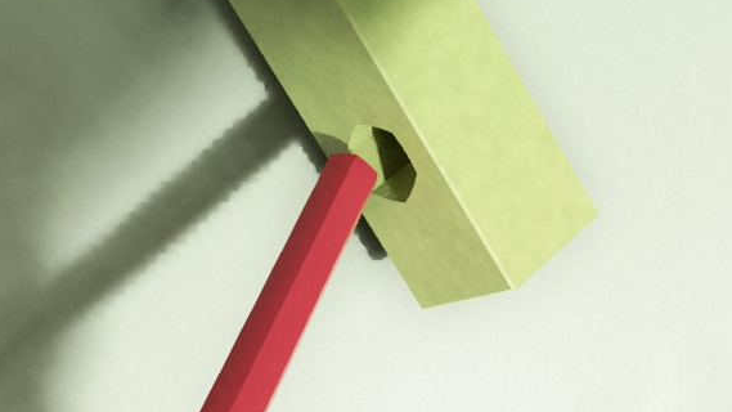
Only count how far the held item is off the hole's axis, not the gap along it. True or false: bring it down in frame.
True

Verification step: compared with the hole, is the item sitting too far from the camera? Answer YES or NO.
YES

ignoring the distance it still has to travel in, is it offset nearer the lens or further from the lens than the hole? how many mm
further from the lens, 2.9 mm

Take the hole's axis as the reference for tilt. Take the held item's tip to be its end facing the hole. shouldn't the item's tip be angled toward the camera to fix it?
yes

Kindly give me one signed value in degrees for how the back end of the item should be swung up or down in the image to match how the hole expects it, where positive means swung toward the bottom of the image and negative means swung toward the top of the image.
-21°

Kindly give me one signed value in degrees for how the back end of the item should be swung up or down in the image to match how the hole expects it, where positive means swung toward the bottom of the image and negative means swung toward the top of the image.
-21°
